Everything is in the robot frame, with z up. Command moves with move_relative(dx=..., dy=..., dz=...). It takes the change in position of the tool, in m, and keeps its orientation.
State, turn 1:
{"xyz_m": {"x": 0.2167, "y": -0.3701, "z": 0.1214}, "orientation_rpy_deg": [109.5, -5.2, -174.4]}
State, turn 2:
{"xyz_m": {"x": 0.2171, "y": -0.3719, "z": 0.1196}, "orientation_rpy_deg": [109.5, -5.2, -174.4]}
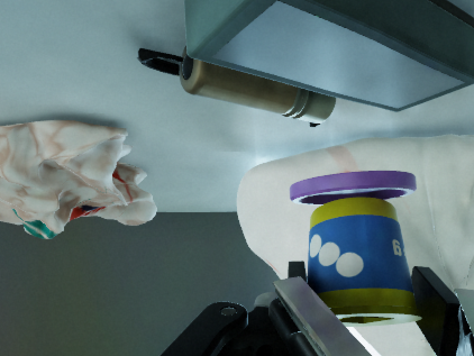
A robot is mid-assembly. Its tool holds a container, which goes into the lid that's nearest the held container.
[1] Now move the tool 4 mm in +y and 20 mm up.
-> move_relative(dx=0.0000, dy=0.0040, dz=0.0200)
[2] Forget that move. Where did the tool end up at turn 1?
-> {"x": 0.2167, "y": -0.3701, "z": 0.1214}
